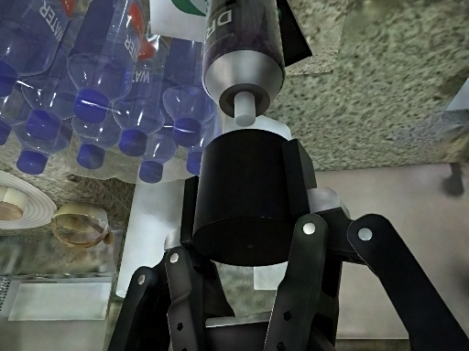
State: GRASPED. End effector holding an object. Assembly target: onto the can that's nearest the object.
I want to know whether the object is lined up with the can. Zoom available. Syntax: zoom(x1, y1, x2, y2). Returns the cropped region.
zoom(160, 70, 320, 230)
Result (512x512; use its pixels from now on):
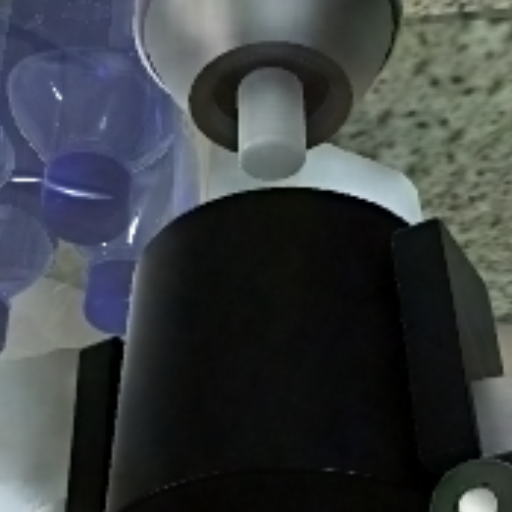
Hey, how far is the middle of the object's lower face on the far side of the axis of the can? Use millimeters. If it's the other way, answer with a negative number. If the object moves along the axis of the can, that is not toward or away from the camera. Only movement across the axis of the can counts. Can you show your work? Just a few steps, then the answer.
Leading end at (286, 297), can at (272, 162)
Gap along the axis ≈ 25.3 mm
Pushed straight on, it lands at (282, 179)
Its miss has a component of 17.0 px away from the camera
Scale that way ≈ 3.62 px/mm
Offset = 17.0 / 3.62 = 4.7 mm
Answer: 4.7
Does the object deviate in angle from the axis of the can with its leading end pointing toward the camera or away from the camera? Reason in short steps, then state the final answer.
If it were straight, the object would be seen about 58° from end-on
It's seen about 50° from end-on
Its back end leans 58 - 50 = 8° toward the camera, so its leading end points away from the camera
Answer: away
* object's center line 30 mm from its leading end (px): (288, 453)
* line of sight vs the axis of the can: 50°
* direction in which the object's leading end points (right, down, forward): [0.02, -0.80, 0.60]
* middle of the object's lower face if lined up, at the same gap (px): (276, 282)
